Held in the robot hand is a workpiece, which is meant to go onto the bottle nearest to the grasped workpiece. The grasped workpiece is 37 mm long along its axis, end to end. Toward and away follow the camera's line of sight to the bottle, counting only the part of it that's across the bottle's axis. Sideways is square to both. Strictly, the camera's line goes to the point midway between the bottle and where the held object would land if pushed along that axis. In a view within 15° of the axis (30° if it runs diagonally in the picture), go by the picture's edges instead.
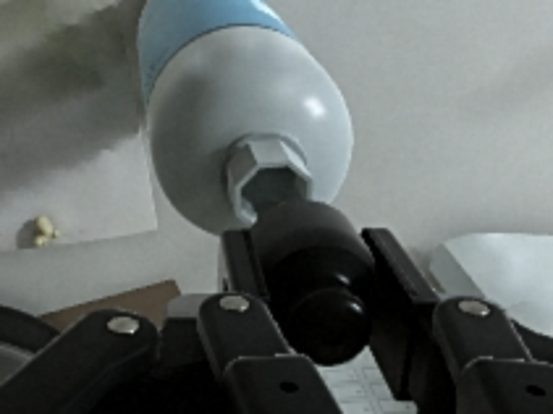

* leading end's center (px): (299,253)
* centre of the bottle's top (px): (274,198)
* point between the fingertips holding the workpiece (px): (300,266)
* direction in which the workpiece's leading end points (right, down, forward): [-0.02, -0.39, 0.92]
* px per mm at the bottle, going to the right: 3.7
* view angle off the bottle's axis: 28°
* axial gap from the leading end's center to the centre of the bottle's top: 33 mm
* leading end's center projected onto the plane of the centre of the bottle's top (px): (272,193)
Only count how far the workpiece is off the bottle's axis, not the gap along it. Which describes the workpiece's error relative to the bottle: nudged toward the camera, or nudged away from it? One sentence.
It's nudged toward the camera.
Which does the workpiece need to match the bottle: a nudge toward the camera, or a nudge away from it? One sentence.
It needs a nudge away from the camera.
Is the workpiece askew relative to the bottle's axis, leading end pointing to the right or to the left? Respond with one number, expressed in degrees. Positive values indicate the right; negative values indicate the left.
+1
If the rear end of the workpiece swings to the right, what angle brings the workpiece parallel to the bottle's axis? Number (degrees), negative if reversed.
+1
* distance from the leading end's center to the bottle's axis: 2 mm
